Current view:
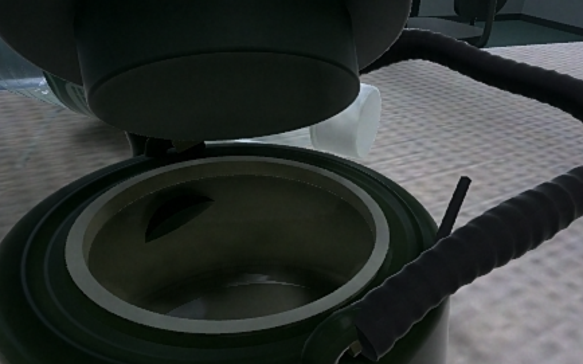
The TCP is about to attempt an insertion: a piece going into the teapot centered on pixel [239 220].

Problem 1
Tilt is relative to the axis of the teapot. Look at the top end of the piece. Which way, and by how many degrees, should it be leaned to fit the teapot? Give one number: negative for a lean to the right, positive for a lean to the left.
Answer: -4°

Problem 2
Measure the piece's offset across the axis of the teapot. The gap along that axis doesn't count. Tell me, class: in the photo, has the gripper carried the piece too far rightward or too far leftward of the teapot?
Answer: It has carried it too far rightward.

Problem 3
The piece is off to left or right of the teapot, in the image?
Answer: Right

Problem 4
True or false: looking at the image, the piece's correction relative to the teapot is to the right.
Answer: False

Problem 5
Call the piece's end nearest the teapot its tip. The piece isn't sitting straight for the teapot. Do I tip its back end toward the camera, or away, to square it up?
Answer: Toward
